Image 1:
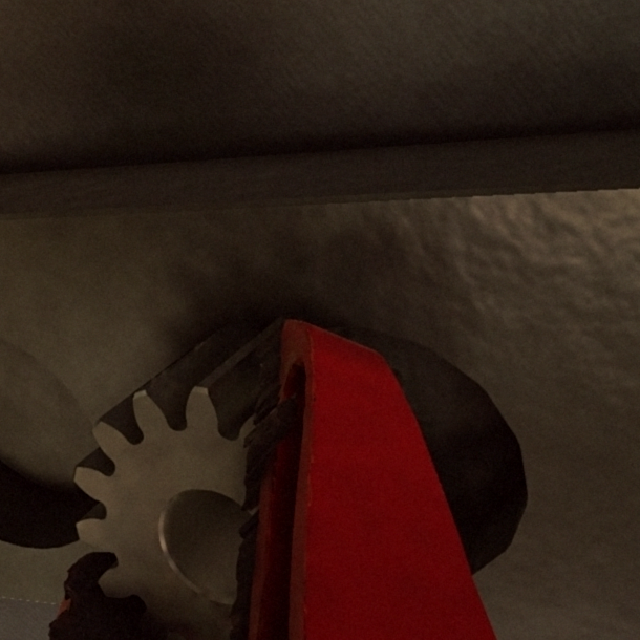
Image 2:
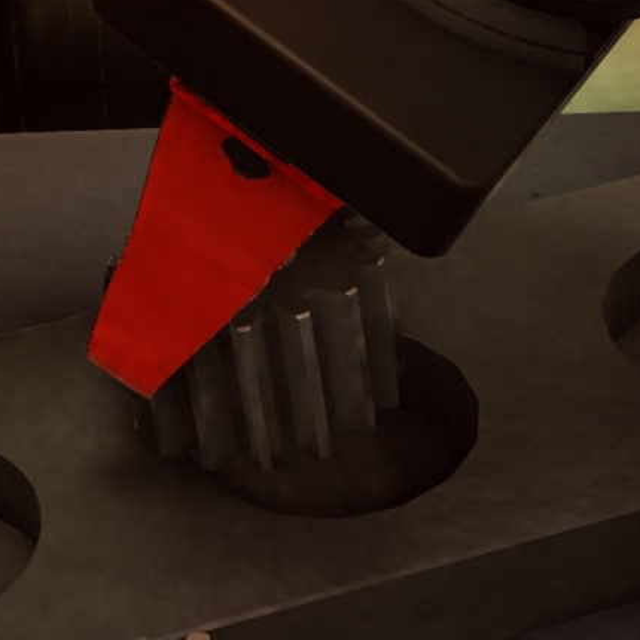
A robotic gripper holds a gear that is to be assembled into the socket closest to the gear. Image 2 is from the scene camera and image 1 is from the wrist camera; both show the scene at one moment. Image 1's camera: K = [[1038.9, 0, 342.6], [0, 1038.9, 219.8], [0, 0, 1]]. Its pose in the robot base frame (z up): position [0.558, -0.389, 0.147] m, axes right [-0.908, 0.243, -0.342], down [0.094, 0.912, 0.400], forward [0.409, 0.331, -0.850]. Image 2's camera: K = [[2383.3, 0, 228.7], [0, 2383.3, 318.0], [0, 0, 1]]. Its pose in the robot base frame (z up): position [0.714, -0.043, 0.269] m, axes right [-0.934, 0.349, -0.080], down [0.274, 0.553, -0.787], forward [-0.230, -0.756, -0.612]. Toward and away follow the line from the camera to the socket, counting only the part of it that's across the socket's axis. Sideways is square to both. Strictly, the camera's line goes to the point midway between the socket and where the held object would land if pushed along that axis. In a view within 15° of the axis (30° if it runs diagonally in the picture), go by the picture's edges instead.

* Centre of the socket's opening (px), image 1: (372, 463)
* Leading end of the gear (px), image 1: (302, 449)
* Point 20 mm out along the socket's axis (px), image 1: (322, 556)
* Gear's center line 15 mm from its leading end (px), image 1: (253, 504)
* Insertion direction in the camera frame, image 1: [0.34, -0.40, 0.85]
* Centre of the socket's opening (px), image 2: (332, 418)
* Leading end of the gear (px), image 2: (269, 393)
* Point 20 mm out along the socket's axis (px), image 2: (325, 316)
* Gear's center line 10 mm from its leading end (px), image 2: (260, 338)
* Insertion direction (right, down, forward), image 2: [0.08, 0.79, 0.61]
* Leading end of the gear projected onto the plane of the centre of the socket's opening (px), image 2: (271, 413)
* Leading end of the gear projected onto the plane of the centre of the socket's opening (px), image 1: (312, 432)

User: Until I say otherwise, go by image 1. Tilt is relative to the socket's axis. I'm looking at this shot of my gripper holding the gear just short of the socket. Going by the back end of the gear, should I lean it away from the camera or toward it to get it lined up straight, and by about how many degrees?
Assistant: Away from the camera, 5°

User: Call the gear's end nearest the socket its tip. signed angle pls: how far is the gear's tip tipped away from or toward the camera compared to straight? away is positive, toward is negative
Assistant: +5°

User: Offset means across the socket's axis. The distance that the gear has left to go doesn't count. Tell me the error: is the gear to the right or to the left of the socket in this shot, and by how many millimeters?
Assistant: To the left, 10 millimeters

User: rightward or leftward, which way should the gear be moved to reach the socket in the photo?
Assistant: rightward

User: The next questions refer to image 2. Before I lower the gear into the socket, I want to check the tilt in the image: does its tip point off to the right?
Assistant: Yes
